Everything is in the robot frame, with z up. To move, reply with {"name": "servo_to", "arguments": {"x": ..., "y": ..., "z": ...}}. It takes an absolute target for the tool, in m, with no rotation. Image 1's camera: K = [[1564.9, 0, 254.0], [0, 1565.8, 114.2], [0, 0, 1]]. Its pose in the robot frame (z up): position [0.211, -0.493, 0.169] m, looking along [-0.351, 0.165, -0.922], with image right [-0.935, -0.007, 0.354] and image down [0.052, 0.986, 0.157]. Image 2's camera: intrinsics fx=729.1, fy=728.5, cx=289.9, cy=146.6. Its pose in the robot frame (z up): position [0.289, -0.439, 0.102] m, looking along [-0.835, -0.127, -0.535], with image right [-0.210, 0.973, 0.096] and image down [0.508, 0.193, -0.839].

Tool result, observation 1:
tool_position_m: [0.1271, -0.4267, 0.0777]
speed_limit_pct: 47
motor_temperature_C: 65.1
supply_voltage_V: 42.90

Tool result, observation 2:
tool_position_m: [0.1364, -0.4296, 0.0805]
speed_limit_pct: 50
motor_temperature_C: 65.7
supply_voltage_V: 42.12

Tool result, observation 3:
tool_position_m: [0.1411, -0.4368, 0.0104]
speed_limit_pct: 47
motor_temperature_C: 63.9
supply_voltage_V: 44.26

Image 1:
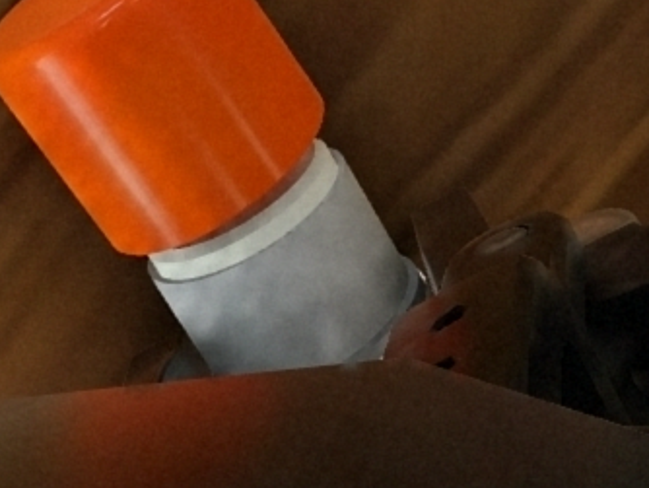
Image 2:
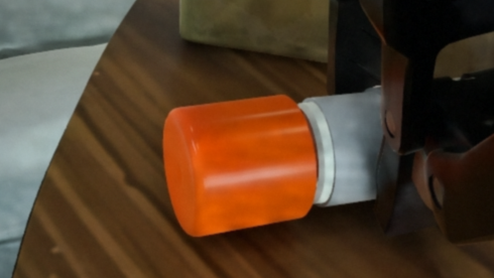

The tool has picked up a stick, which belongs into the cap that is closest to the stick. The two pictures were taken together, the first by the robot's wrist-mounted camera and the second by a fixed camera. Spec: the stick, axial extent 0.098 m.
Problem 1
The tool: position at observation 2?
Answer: [0.1364, -0.4296, 0.0805]
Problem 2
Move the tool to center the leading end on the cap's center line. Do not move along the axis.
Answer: {"name": "servo_to", "arguments": {"x": 0.1410, "y": -0.4369, "z": 0.0103}}
